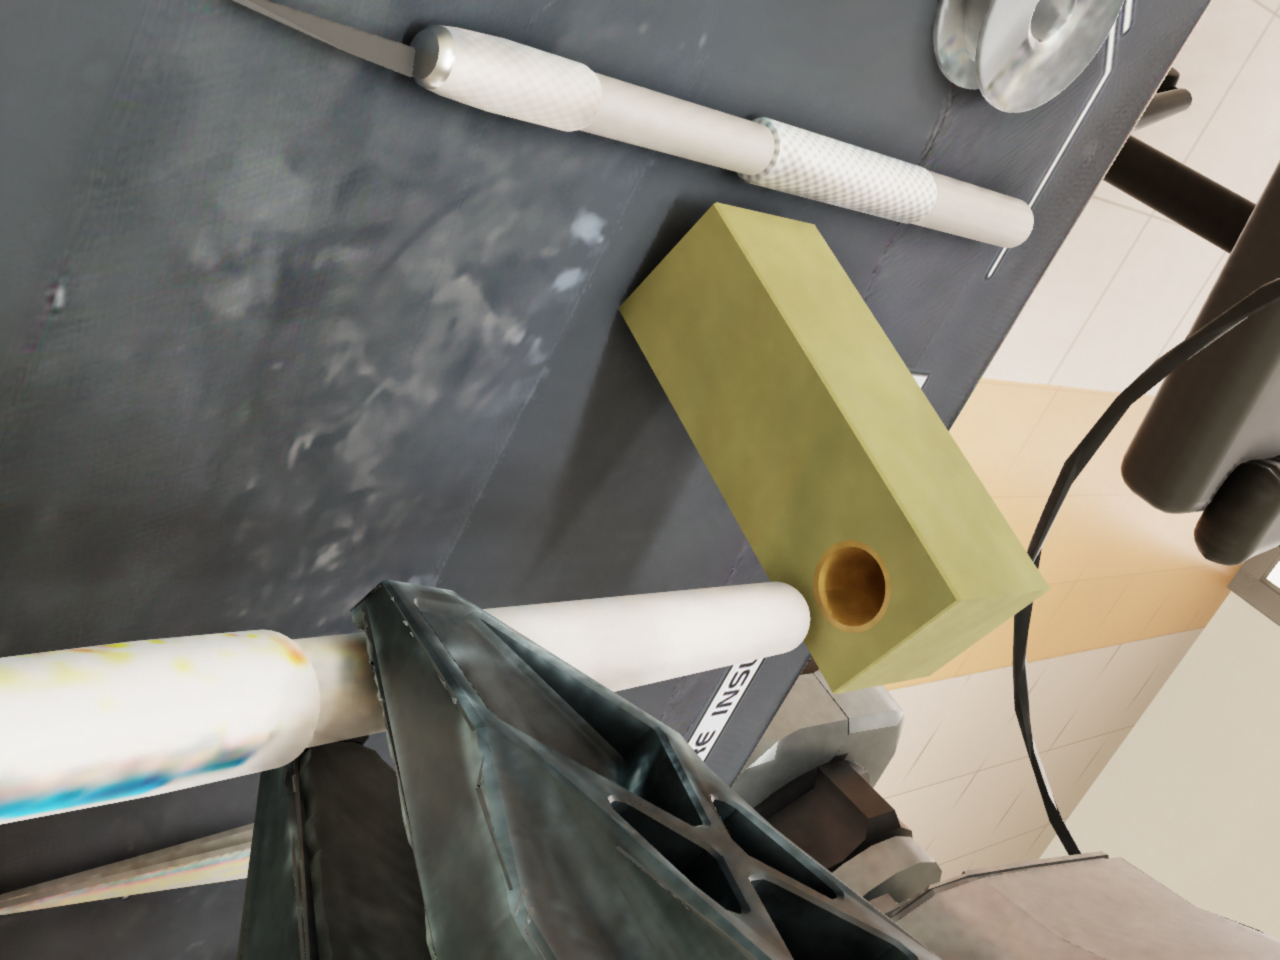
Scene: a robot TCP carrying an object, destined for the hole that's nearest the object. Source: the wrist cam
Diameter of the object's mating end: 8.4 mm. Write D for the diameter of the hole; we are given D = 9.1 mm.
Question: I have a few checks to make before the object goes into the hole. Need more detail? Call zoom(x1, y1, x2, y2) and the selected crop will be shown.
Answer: zoom(590, 430, 1070, 910)
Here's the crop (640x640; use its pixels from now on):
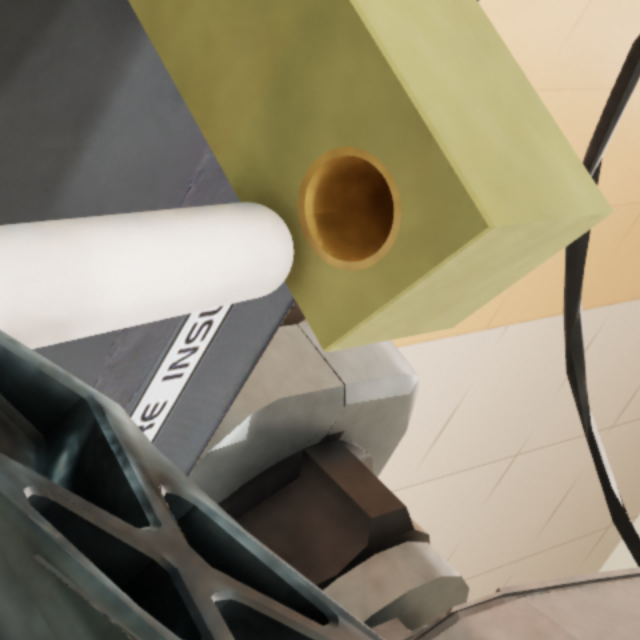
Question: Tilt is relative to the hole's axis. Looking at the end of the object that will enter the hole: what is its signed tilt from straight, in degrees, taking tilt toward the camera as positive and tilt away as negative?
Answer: -17°
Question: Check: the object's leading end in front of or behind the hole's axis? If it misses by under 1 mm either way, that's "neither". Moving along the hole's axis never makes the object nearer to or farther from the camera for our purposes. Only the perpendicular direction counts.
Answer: behind
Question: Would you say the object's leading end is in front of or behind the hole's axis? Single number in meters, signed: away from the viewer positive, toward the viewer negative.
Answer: +0.009
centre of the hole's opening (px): (348, 208)
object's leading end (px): (248, 250)
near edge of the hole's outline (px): (393, 203)
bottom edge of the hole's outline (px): (354, 261)
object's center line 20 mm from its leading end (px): (159, 264)
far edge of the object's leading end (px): (204, 254)
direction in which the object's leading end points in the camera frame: [0.43, 0.03, 0.90]
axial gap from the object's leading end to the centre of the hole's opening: 0.002 m
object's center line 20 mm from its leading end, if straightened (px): (97, 267)
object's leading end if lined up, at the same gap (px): (333, 210)
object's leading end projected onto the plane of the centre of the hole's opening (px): (264, 248)
